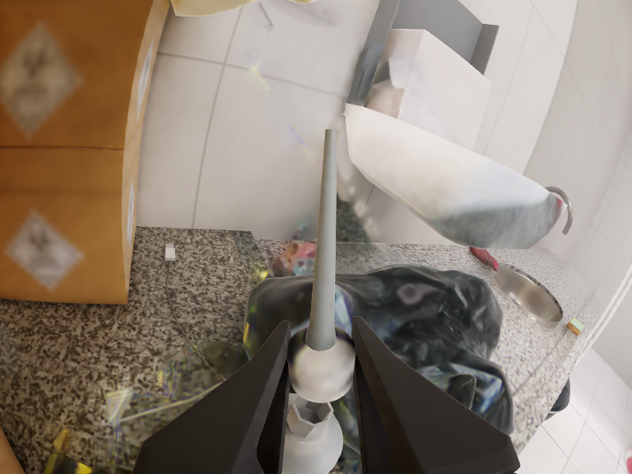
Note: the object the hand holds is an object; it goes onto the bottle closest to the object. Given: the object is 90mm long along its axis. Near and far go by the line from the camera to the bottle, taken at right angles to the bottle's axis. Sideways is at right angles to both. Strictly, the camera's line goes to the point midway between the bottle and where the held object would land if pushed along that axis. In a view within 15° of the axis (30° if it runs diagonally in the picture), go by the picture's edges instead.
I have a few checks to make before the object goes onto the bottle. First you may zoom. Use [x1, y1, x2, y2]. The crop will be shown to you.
[220, 224, 470, 474]
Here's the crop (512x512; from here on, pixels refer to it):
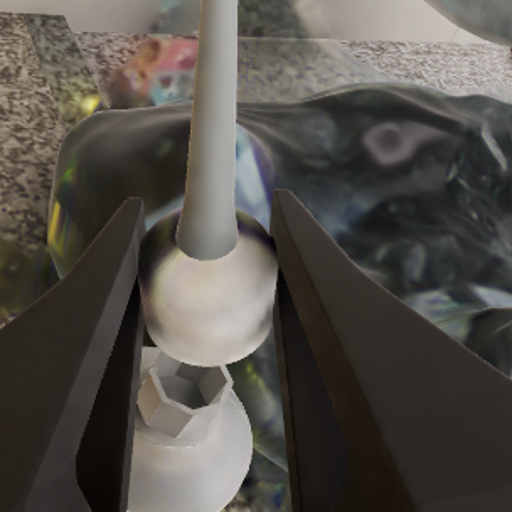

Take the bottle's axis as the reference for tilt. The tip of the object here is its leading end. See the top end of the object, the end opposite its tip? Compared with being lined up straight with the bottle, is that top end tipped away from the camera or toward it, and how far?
Toward the camera, 9 degrees.

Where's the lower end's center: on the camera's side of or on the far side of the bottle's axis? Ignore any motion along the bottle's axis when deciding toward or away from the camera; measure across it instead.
camera's side

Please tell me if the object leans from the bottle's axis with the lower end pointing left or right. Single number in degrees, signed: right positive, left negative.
17

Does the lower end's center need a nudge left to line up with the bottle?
no

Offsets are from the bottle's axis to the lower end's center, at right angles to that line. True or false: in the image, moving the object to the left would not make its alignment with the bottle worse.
False

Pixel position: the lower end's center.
[208, 312]

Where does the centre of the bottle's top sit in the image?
[192, 377]

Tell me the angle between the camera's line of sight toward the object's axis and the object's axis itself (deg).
35

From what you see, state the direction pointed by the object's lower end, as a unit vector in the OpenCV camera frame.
[0.02, 0.88, 0.47]

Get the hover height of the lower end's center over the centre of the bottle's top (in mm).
27.5

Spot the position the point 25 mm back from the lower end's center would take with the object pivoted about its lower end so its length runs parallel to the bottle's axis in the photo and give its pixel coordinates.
[254, 232]

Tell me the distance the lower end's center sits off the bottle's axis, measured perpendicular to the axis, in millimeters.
5.2
